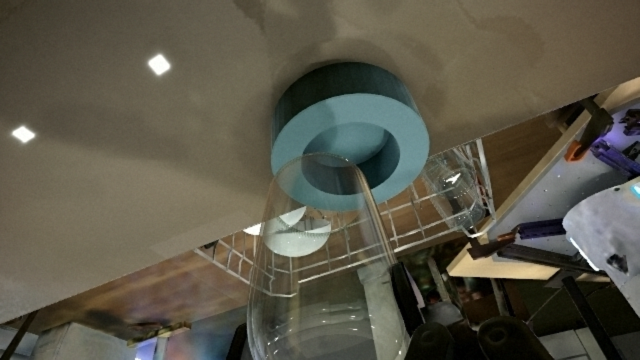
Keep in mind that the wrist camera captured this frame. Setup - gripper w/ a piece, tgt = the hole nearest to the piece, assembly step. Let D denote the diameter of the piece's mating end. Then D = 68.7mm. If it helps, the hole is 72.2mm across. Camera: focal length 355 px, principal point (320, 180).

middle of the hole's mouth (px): (350, 162)
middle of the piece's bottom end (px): (319, 196)
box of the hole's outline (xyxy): [300, 121, 400, 195]
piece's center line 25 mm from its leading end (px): (320, 219)
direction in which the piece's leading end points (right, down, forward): [-0.05, -0.53, 0.85]
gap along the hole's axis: 31.6 mm
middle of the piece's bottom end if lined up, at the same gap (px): (357, 195)
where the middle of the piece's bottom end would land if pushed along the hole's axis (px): (315, 163)
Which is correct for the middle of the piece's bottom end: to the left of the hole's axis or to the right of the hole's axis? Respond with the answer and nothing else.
left
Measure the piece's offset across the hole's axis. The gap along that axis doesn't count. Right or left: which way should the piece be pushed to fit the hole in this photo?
It should be pushed to the right.
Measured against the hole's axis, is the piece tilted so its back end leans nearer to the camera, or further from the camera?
nearer
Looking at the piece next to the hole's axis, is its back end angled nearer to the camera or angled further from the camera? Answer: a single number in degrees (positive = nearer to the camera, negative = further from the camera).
14.7
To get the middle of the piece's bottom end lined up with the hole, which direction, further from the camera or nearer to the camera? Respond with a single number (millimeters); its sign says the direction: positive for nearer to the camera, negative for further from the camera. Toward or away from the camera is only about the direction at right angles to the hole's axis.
-4.7
